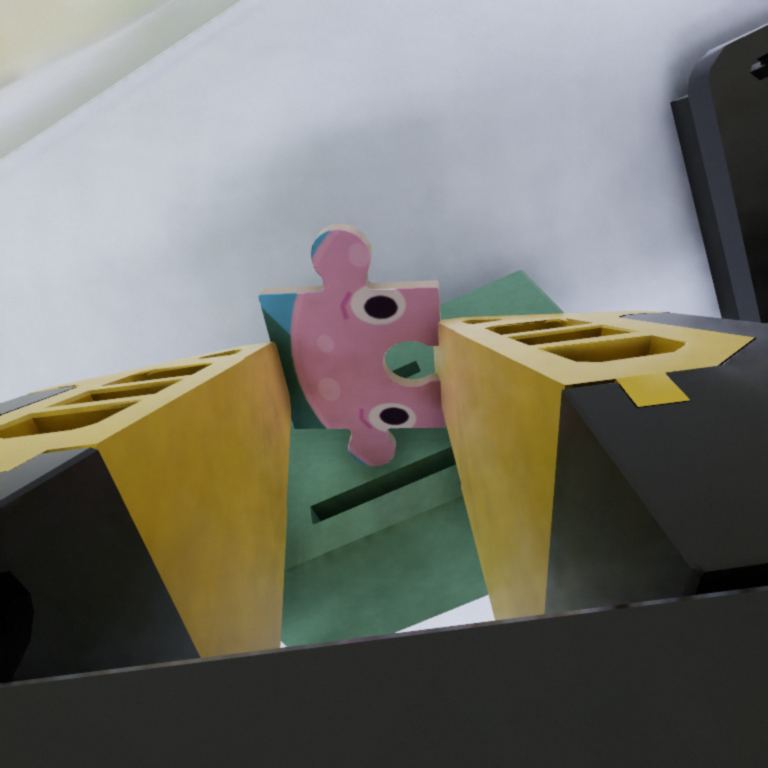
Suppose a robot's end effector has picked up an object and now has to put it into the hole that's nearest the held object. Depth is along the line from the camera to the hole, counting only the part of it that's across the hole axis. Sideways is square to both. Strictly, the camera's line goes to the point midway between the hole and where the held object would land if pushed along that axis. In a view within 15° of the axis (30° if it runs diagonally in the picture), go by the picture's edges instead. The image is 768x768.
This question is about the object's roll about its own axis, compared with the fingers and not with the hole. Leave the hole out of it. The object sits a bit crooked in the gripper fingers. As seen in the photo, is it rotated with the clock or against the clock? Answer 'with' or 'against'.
with
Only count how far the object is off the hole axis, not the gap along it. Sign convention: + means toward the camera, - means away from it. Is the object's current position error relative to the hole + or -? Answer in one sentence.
The error is -.
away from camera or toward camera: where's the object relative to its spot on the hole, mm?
away from camera, 4 mm
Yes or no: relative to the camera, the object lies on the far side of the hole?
Yes
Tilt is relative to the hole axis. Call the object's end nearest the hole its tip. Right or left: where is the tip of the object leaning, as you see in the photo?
left
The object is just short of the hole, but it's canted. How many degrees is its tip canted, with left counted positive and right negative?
+14°
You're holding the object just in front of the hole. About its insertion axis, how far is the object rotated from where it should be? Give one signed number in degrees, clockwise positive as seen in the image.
+17°
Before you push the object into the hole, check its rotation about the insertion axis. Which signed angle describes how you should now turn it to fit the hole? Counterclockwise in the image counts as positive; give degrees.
+17°
